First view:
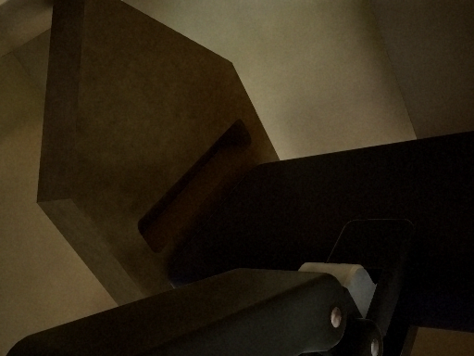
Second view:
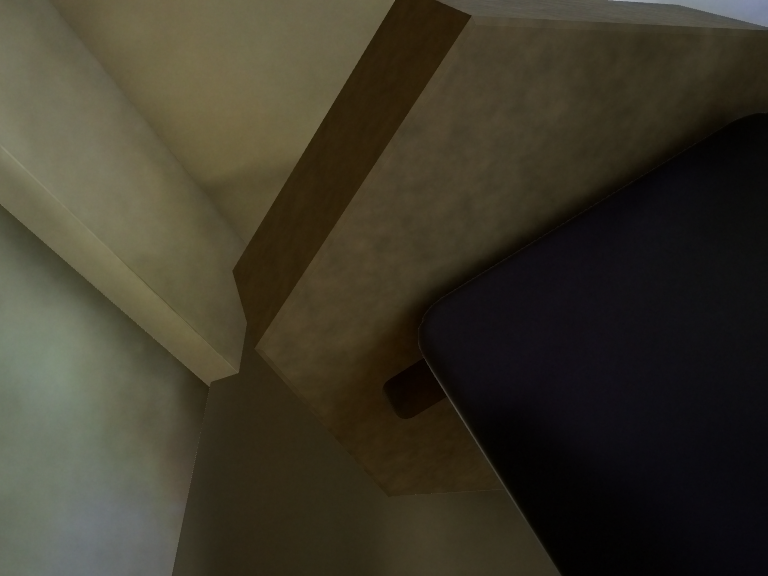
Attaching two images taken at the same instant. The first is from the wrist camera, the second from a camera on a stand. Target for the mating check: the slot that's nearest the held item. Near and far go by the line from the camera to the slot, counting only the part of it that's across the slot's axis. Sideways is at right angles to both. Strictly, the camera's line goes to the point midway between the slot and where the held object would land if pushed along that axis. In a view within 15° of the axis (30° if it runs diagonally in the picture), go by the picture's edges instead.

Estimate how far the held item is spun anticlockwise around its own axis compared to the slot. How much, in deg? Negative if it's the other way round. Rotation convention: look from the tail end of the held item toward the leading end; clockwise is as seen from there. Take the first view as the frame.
-0.4

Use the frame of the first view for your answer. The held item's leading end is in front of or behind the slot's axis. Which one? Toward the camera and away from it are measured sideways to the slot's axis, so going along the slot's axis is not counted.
Behind

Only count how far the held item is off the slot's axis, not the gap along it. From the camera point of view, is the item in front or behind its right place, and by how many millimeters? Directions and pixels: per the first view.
Behind, 3.7 mm

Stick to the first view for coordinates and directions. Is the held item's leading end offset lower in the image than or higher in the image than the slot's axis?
Lower

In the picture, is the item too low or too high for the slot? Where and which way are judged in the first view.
It's too low in the picture.

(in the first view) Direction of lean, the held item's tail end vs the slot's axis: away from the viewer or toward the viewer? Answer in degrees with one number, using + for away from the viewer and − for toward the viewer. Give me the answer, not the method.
-0.5

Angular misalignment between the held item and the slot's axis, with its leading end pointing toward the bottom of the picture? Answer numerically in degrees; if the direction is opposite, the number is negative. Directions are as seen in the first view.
0.6

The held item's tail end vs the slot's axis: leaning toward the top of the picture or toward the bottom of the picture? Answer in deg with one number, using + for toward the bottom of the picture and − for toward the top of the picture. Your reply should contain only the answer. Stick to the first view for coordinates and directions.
-0.6
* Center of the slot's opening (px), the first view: x=203, y=178
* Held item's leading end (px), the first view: x=216, y=222
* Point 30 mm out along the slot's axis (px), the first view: x=251, y=172
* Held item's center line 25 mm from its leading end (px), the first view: x=256, y=220
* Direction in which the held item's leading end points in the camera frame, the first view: [-0.74, 0.10, 0.66]
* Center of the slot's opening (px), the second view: x=555, y=303
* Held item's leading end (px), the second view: x=585, y=226
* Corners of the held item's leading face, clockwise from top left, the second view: x=415, y=304, x=745, y=107, x=742, y=153, x=434, y=339
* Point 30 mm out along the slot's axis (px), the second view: x=646, y=394
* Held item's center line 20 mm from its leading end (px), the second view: x=655, y=280
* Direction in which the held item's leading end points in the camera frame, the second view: [-0.36, -0.56, 0.74]
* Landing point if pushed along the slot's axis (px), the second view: x=577, y=219
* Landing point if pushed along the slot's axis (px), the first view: x=212, y=222
